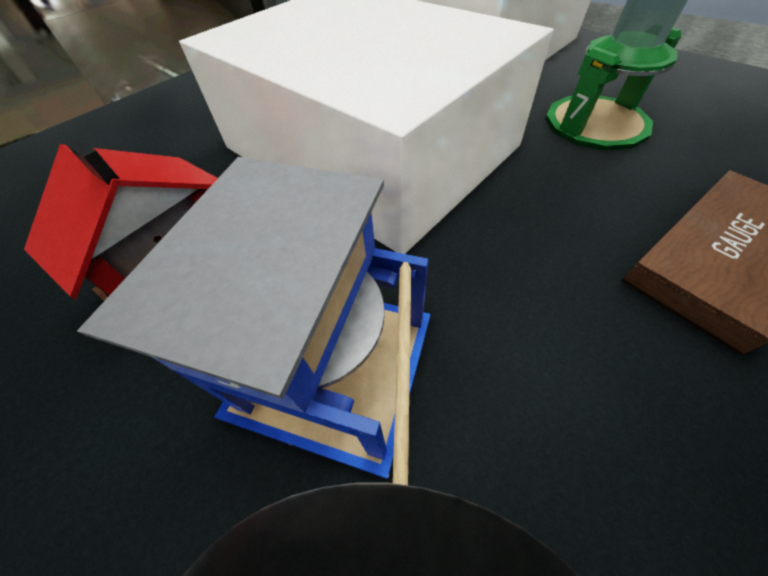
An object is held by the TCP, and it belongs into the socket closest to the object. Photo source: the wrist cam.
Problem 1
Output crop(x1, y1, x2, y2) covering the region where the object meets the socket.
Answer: crop(350, 220, 450, 320)
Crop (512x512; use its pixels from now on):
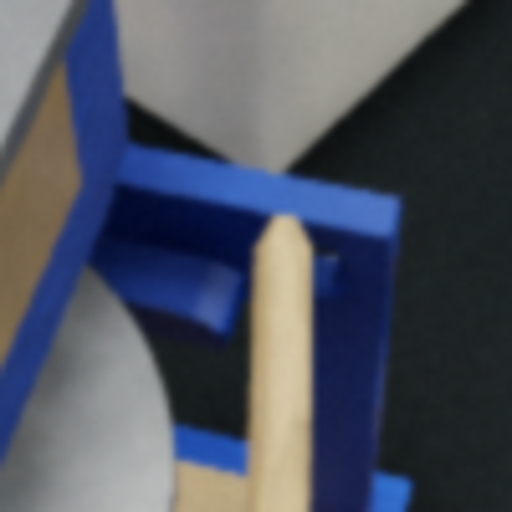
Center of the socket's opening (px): (316,271)
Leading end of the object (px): (284,219)
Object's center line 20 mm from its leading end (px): (281,346)
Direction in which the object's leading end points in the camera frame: [0.05, -0.89, 0.45]
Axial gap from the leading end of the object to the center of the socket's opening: 5 mm
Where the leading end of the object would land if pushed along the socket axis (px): (294,191)
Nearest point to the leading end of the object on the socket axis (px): (307,298)
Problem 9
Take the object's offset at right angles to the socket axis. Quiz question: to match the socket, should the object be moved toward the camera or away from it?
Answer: Away from it
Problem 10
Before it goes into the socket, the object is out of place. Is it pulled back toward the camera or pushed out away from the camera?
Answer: Pulled back
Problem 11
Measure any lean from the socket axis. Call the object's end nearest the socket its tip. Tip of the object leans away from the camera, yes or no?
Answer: No
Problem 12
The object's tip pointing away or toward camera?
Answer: toward
